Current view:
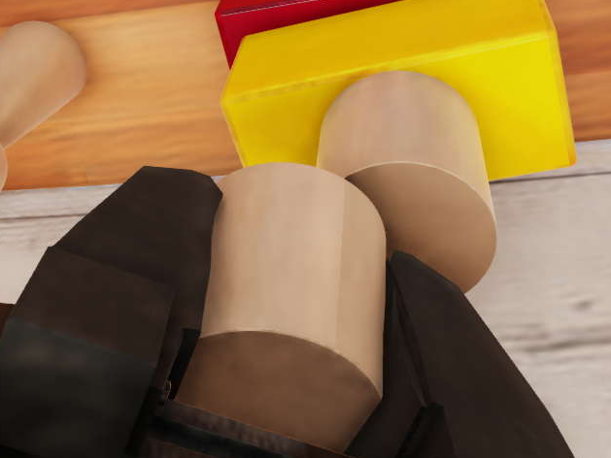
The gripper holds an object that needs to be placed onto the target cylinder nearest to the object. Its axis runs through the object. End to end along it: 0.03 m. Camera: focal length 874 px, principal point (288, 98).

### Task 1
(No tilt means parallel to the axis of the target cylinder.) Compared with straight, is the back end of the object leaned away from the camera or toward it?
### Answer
Away from the camera
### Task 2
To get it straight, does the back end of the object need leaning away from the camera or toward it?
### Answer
Toward the camera
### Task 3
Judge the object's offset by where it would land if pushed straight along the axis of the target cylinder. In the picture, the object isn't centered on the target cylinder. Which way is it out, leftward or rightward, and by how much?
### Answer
Leftward, 16.9 mm
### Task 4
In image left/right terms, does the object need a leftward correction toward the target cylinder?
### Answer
No
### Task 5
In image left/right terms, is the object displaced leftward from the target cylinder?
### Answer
Yes
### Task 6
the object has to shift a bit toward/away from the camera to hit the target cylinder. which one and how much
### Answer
away, 1.5 mm
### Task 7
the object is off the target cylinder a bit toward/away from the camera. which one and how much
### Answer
toward, 1.5 mm
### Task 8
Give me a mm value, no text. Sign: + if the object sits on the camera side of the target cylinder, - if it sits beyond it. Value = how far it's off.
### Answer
1.5
